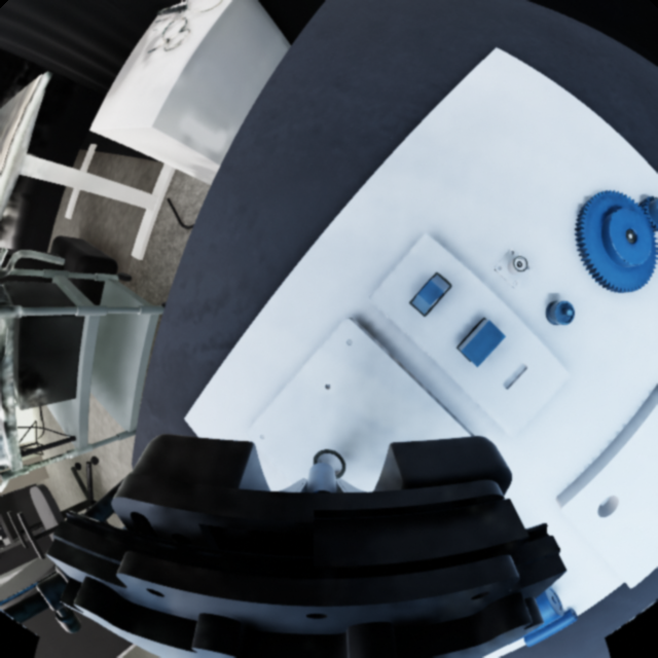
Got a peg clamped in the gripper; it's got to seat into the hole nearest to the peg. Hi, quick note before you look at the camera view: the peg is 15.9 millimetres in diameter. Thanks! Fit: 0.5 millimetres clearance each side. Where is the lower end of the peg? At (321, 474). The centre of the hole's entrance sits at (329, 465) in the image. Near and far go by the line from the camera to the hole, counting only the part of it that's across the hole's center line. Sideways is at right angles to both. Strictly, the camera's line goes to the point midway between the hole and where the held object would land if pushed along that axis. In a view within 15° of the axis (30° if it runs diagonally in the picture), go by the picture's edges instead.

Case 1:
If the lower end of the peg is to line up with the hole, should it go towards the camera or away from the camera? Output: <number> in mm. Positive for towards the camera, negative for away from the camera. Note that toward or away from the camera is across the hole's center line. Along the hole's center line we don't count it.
-0.4
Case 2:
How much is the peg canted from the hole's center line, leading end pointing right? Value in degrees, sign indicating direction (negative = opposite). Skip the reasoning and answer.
-10
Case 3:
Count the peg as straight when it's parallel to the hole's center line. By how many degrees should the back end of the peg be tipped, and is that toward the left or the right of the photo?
10°, toward the left.
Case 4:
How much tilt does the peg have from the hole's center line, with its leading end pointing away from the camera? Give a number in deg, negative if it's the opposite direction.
+21
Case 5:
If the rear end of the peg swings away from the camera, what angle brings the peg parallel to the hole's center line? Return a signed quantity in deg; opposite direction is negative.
+21
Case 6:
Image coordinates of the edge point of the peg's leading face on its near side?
(328, 464)
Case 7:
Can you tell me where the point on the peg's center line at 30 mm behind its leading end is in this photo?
(321, 491)
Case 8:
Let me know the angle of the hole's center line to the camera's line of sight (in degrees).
33°
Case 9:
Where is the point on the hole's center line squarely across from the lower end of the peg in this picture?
(321, 475)
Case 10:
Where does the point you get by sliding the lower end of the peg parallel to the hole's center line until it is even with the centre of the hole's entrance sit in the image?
(329, 464)
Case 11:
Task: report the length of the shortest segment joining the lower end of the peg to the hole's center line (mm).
0.4 mm
